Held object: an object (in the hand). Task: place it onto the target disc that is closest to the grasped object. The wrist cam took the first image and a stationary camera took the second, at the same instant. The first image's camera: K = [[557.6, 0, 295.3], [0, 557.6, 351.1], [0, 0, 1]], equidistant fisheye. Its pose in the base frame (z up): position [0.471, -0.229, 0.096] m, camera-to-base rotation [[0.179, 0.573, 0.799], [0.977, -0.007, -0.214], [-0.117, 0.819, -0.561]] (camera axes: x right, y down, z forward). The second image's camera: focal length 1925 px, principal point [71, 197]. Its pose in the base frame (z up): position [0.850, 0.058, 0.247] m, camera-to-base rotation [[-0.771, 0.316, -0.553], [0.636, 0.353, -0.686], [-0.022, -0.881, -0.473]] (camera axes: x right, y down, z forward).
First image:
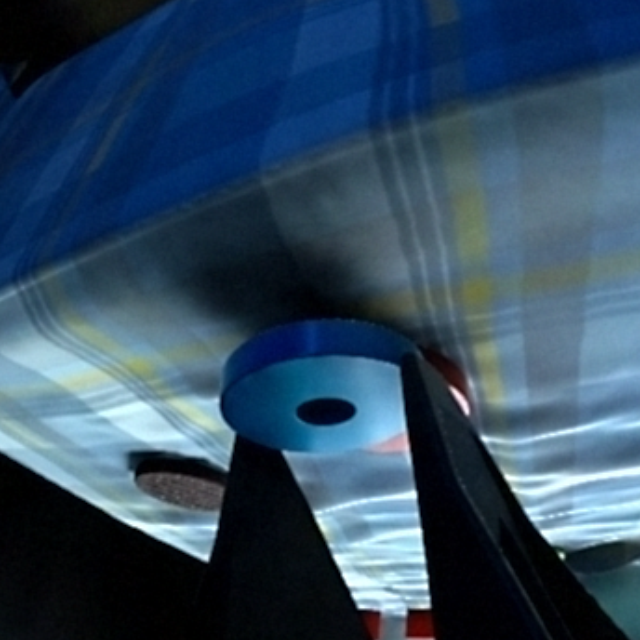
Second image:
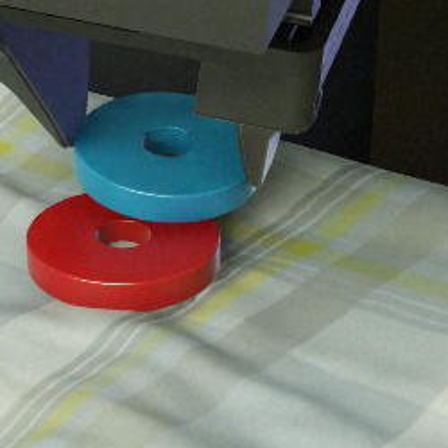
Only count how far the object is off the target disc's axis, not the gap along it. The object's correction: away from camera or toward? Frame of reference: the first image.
Away from the camera.
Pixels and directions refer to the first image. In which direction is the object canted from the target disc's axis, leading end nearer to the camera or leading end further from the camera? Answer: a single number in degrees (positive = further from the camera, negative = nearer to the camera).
-1
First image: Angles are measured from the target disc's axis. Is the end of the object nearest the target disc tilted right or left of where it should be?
left
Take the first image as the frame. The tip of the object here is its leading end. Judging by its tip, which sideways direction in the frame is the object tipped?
Left
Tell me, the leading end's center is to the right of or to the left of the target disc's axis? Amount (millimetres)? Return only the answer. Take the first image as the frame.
14.4 mm left
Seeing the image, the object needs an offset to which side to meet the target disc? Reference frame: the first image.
The right
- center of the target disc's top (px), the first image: [382, 415]
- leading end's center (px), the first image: [323, 379]
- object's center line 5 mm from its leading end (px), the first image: [324, 399]
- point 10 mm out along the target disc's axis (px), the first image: [380, 451]
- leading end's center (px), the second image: [166, 169]
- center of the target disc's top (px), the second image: [123, 233]
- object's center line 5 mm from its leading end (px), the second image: [167, 152]
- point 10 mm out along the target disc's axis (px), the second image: [122, 195]
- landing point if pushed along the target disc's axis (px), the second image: [166, 183]
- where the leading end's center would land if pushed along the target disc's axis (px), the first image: [325, 364]
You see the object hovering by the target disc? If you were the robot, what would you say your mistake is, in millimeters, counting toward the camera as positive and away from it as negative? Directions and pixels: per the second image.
-24.4 mm
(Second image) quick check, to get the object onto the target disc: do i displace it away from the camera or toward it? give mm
toward the camera, 24.4 mm
